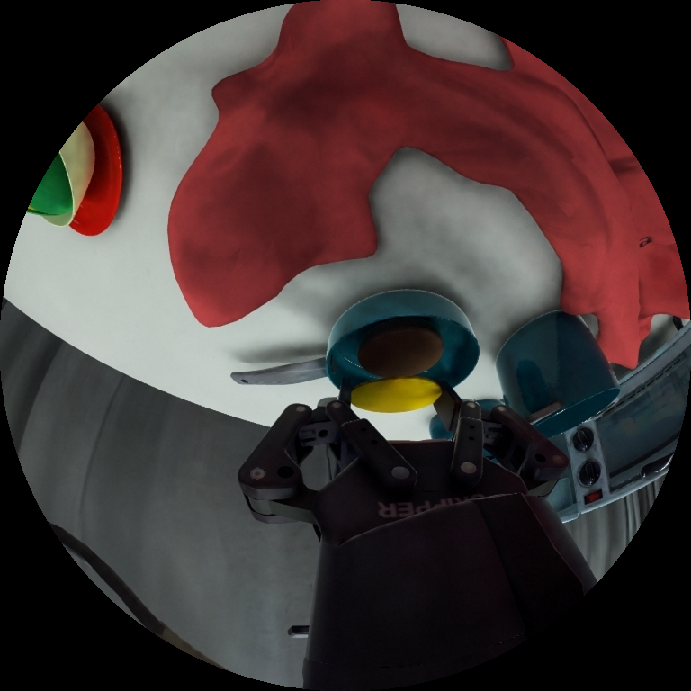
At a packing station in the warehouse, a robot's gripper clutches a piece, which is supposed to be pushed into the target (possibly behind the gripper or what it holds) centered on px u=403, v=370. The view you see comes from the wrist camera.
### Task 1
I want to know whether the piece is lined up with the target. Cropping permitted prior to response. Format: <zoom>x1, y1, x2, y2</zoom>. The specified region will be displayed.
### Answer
<zoom>240, 170, 580, 510</zoom>
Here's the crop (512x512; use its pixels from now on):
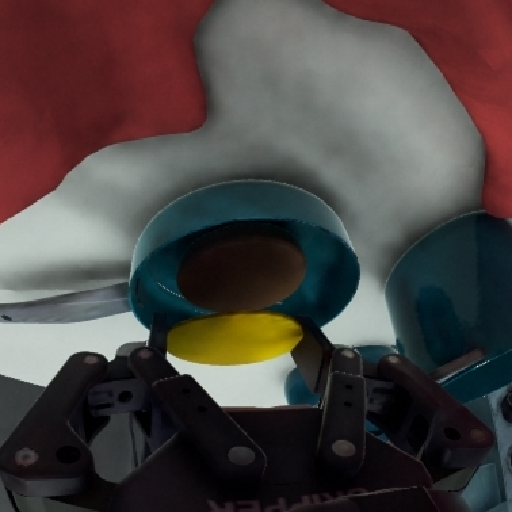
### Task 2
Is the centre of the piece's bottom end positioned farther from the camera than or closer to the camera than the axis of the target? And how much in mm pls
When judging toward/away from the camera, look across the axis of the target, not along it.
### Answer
Farther, 4 mm
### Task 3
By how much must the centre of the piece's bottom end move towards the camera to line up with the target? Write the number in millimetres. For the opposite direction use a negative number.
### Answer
4
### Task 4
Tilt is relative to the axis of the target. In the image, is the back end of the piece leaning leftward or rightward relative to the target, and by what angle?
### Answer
Leftward, 2°
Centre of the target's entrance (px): (245, 301)
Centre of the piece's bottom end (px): (232, 339)
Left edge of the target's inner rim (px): (134, 313)
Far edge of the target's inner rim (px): (248, 348)
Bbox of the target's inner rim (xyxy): [131, 221, 357, 349]
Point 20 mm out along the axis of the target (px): (249, 339)
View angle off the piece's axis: 69°
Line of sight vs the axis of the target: 59°
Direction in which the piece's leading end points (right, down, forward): [0.04, -0.83, 0.55]
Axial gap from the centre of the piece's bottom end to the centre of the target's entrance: 17 mm
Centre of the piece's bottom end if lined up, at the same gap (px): (249, 334)
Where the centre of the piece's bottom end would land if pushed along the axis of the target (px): (230, 308)
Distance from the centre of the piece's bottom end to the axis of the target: 9 mm
